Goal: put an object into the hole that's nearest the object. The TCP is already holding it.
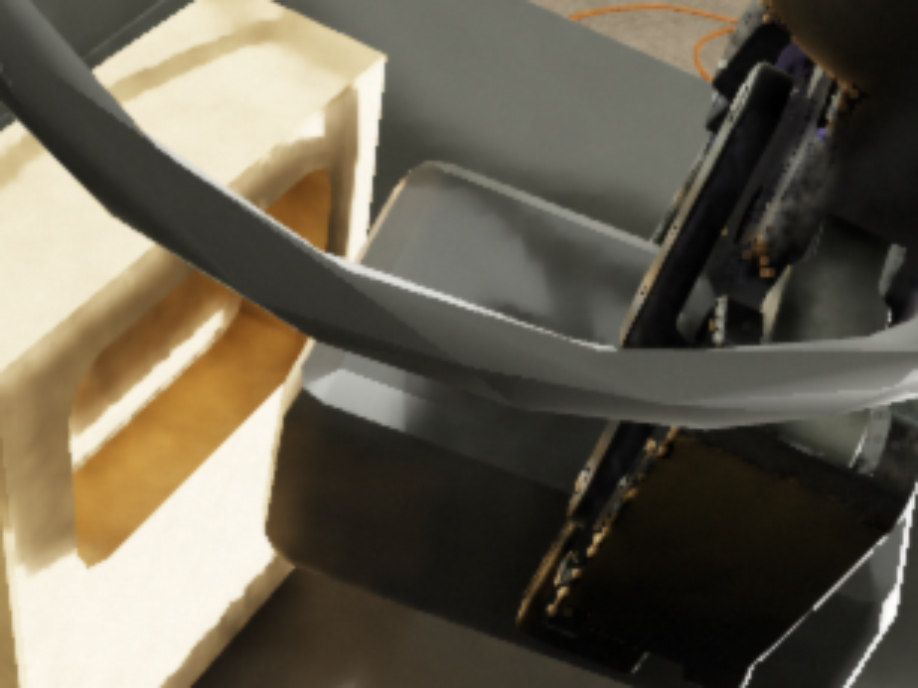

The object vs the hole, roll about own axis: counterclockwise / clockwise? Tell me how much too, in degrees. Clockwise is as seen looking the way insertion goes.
0.2° counterclockwise
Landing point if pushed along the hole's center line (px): (258, 308)
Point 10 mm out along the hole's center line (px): (262, 387)
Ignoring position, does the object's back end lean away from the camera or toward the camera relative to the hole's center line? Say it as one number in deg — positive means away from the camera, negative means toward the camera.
11.2
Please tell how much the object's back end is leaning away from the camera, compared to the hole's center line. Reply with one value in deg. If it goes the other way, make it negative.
11.2
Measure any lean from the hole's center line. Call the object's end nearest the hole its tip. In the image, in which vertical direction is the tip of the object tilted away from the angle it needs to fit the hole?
Down
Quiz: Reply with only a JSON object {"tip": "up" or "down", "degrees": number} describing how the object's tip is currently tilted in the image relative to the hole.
{"tip": "down", "degrees": 5.4}
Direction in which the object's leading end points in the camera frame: [-0.93, -0.34, -0.14]
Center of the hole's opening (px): (210, 362)
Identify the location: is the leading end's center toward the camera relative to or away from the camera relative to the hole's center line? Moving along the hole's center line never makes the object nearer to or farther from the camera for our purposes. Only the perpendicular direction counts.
Away
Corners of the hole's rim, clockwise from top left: (66, 381), (334, 150), (317, 349), (79, 588)
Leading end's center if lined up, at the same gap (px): (284, 398)
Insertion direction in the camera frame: [-0.90, -0.43, 0.06]
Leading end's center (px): (330, 342)
